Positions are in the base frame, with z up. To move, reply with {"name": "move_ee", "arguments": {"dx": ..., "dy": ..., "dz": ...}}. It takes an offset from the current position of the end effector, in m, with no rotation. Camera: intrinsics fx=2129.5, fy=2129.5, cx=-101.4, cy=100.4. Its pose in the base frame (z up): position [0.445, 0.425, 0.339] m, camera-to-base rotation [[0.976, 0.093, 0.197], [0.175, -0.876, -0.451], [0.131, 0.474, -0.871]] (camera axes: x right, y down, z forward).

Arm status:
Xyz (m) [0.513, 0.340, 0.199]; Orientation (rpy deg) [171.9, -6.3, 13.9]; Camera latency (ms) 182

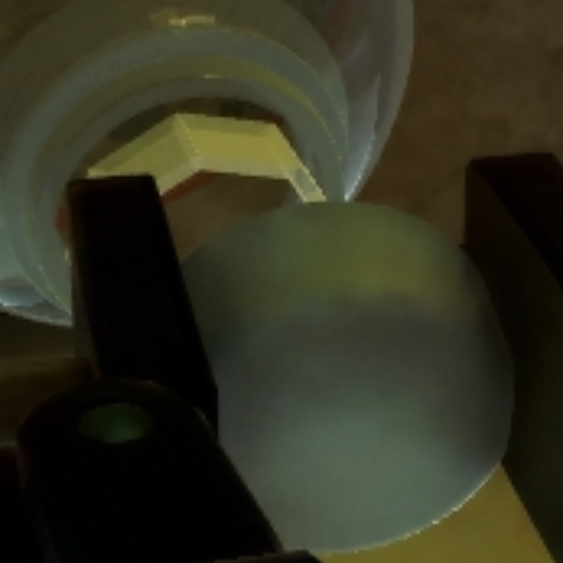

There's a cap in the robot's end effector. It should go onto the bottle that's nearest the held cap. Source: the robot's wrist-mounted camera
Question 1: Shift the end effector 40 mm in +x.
{"name": "move_ee", "arguments": {"dx": 0.040, "dy": 0.000, "dz": 0.000}}
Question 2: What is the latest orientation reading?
[171.9, -6.3, 13.9]
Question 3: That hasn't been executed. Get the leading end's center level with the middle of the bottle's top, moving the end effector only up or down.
{"name": "move_ee", "arguments": {"dx": 0.000, "dy": 0.000, "dz": -0.010}}
